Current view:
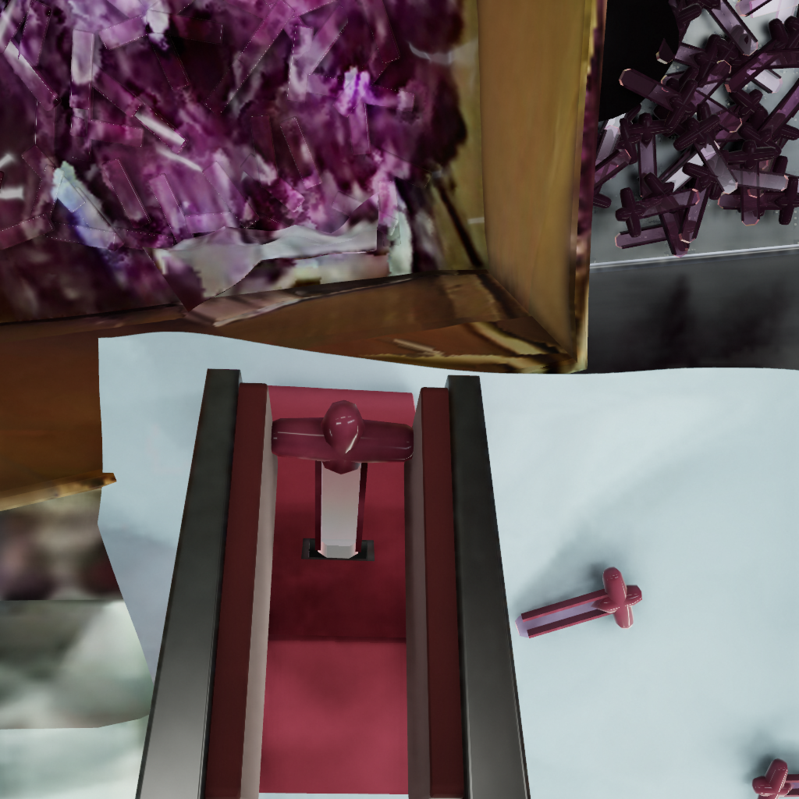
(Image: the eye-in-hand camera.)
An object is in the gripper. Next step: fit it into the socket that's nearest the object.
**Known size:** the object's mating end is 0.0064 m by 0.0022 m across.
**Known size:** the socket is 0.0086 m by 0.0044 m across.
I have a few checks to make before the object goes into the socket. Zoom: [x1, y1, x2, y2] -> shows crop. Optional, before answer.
[210, 330, 500, 620]
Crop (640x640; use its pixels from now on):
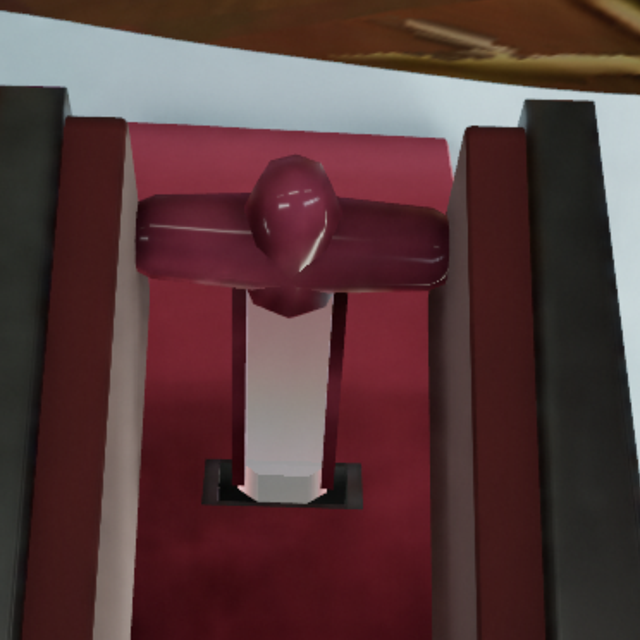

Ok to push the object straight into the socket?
No. Swing the object's back end 24.6° away from the viewer, pivoting on its leading end. Shift the object 3.2 mm away from the viewer. Then guide it straight in.
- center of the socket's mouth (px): [283, 483]
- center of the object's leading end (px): [282, 489]
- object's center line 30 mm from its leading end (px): [294, 189]
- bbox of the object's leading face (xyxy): [238, 473, 326, 504]
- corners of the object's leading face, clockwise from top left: [240, 473], [326, 477], [325, 504], [238, 500]
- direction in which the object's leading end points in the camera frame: [-0.07, 0.66, 0.75]
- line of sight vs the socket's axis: 55.8°
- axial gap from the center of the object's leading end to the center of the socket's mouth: 1.7 mm
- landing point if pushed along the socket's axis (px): [281, 511]
